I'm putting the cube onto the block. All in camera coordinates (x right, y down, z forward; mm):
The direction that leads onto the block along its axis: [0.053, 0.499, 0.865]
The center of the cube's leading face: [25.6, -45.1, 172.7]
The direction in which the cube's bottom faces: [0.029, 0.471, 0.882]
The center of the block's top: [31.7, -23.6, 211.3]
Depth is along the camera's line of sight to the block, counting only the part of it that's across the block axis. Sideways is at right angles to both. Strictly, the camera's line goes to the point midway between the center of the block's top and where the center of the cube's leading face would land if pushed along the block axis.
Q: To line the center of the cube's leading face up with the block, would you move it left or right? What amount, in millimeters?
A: 3.6 mm right
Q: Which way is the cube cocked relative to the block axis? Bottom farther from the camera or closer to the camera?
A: Farther
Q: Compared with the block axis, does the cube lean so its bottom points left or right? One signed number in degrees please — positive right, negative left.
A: -2
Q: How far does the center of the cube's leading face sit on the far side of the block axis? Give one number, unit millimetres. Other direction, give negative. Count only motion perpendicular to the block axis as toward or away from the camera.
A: -1.3
